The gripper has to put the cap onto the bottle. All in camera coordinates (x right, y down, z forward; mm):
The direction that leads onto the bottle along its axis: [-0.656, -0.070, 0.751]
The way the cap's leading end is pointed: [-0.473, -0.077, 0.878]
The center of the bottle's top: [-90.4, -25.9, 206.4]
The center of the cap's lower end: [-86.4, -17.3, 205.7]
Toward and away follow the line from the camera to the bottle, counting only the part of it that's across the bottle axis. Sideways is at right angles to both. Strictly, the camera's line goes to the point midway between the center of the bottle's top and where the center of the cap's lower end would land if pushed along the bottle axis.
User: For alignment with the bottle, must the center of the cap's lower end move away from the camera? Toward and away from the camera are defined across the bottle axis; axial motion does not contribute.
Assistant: No

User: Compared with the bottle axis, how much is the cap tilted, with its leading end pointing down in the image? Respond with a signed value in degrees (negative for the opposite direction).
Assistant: 1

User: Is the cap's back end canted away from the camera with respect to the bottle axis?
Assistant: No

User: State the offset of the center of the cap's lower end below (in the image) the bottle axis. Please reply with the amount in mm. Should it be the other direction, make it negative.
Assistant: 8.6
